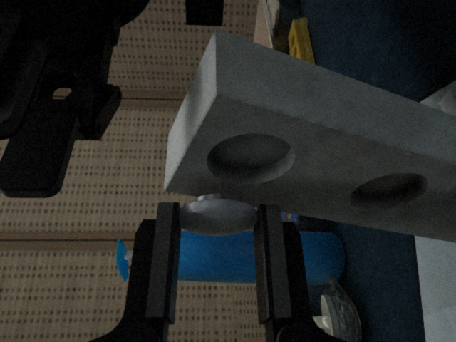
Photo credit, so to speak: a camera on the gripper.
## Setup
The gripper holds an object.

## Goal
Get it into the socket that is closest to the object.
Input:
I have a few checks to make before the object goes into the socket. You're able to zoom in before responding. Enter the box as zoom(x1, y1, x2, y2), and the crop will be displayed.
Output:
zoom(120, 40, 370, 290)
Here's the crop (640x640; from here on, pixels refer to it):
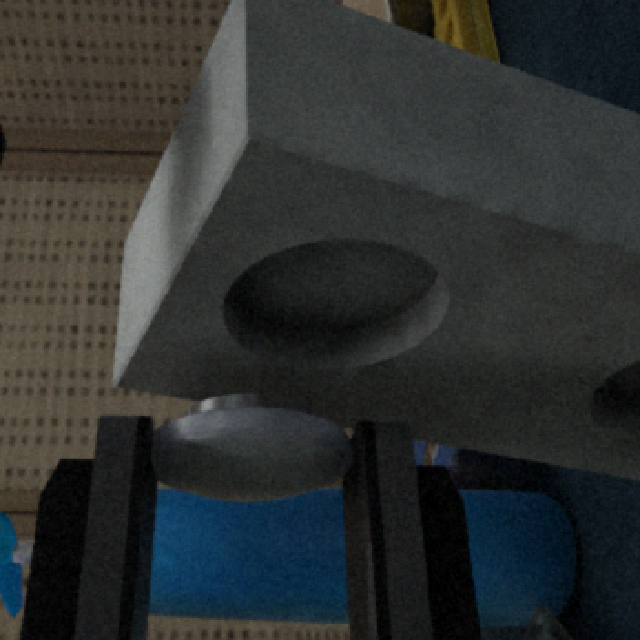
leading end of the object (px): (249, 418)
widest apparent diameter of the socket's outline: 225 px
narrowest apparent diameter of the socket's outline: 129 px
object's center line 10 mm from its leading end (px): (249, 484)
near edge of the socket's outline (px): (337, 239)
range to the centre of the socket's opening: 11.8 cm
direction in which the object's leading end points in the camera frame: [-0.02, -0.89, 0.46]
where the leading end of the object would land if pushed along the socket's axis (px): (248, 380)

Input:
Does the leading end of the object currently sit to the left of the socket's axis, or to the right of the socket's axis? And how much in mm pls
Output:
left, 12.9 mm

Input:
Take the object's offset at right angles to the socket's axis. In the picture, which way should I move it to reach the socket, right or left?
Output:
right

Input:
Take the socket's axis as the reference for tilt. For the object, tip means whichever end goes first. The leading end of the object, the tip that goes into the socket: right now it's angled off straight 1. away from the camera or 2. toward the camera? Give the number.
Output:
2

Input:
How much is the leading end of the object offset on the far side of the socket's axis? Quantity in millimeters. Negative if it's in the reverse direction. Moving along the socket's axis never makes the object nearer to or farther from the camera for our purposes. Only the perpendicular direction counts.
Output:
17.5

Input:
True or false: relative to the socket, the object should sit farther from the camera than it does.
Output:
False
